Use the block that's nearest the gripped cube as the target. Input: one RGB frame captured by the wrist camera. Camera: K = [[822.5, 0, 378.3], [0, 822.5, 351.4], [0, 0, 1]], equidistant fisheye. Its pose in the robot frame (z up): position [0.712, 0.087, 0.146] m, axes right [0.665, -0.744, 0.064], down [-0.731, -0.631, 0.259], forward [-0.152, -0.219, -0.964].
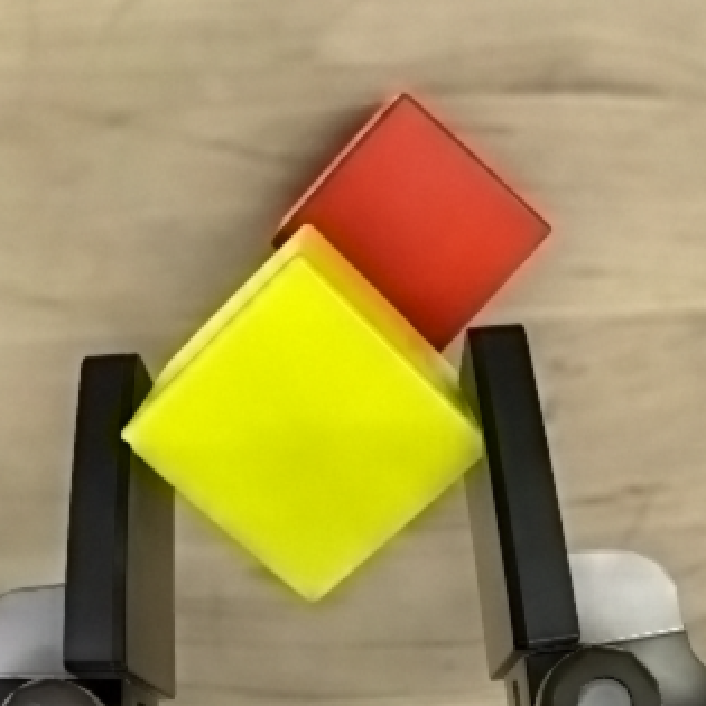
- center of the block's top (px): (414, 235)
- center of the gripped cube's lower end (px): (311, 367)
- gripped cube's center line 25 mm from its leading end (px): (306, 430)
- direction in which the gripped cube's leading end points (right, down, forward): [-0.05, -0.26, 0.96]
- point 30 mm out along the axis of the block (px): (444, 269)
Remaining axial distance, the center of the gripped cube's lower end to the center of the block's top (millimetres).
Hard to tell from nearly end-on: about 2 to 15 mm. A side view would help.
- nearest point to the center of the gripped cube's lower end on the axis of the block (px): (418, 240)
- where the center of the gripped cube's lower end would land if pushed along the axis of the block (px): (312, 357)
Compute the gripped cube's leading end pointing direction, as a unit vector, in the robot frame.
[0.01, -0.01, -1.00]
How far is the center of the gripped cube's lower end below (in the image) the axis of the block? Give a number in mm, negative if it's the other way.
+17.9
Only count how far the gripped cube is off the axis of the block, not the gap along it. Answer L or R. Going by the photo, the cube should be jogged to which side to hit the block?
R
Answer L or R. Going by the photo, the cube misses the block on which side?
L
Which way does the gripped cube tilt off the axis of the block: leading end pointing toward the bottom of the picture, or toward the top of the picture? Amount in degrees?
up, 0.1°
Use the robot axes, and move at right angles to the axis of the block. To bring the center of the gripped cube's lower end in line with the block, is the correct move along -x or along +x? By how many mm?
+x, 23.3 mm
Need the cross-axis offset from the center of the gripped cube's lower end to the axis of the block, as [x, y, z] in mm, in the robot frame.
[23.3, 0.8, 0.0]
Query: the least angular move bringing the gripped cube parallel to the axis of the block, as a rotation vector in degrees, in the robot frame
[0, 0, 0]
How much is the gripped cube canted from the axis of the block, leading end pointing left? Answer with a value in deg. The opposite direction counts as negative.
-0.6
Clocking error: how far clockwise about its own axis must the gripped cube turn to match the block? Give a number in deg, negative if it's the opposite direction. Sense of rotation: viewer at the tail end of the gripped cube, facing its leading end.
-4.1
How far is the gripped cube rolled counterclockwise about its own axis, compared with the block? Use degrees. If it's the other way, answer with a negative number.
-4.1
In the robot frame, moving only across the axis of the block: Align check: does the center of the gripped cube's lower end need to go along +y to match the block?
yes
